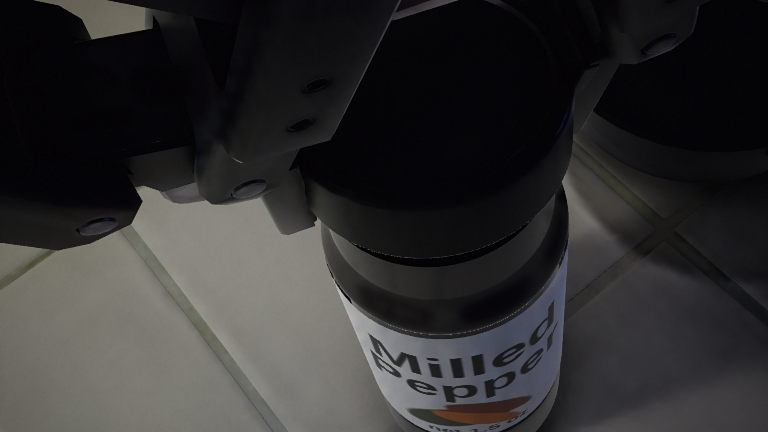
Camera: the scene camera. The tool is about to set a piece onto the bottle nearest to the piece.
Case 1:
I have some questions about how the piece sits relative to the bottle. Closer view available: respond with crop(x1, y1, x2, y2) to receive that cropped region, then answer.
crop(200, 0, 610, 410)
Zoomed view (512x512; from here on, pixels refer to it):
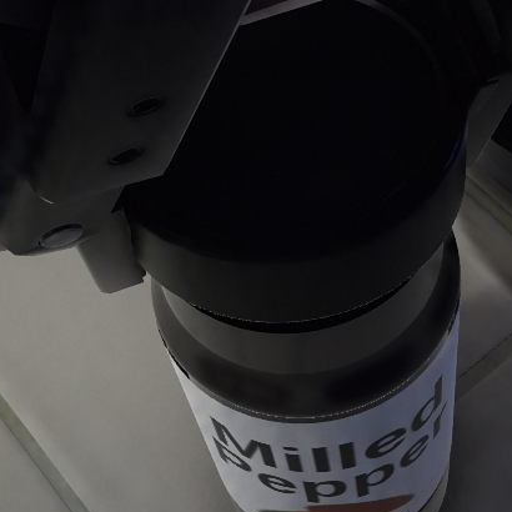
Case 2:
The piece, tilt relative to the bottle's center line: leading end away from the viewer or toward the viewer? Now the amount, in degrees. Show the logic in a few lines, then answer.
If it were straight, the piece would be seen about 33° from end-on
It's seen about 39° from end-on
Its tail end leans 39 - 33 = 6° away from the viewer, so its leading end points toward the viewer
Answer: 6 degrees toward
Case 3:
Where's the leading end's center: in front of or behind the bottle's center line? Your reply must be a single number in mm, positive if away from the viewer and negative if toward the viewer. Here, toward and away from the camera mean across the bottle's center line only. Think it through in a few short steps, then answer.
Leading end at [287, 175], bottle at [290, 196]
Gap along the axis ≈ 4.3 mm
Pushed straight on, it lands at [290, 192]
Its miss has a component of 3.3 px away from the viewer
Scale that way ≈ 6.53 px/mm
Offset = 3.3 / 6.53 = 0.5 mm
Answer: 0.5
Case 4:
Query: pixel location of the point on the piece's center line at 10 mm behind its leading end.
[279, 123]
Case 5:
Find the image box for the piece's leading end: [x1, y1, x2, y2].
[115, 47, 464, 323]
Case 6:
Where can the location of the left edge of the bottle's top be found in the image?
[139, 222]
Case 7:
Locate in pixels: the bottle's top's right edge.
[442, 169]
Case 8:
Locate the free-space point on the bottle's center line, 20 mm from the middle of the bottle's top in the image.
[274, 105]
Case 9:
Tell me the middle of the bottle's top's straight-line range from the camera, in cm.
16.2 cm
